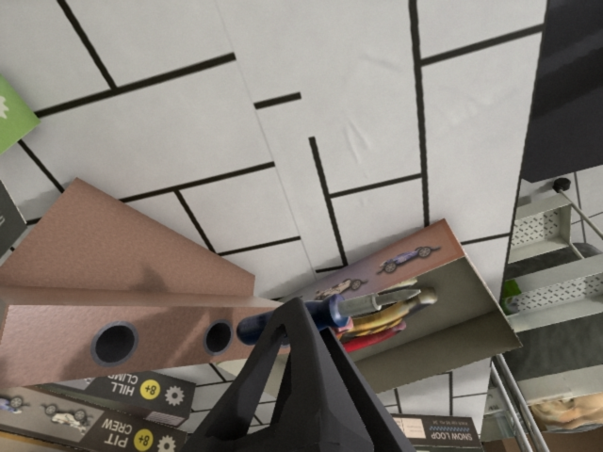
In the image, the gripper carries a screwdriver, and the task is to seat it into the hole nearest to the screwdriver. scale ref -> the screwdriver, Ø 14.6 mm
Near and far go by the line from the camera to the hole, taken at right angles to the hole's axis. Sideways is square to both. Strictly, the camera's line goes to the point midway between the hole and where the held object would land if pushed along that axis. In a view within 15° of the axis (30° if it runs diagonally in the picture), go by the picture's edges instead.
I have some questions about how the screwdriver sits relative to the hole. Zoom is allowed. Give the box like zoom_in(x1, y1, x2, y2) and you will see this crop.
zoom_in(180, 280, 280, 380)
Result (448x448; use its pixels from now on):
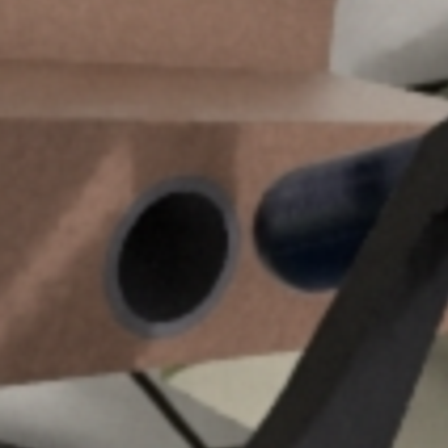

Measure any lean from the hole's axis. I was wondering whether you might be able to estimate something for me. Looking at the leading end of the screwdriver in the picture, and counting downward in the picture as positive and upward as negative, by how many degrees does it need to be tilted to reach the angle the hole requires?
-19°

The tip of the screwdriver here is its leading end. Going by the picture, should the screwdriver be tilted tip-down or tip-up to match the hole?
tip-up
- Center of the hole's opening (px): (174, 256)
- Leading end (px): (282, 235)
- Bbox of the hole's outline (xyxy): [117, 191, 228, 322]
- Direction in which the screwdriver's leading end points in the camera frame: [-0.73, 0.33, 0.60]
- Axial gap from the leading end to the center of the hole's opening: 15.6 mm
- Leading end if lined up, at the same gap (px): (253, 287)
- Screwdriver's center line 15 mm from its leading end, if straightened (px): (367, 265)
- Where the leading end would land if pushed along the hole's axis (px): (203, 208)
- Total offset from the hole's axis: 6.6 mm
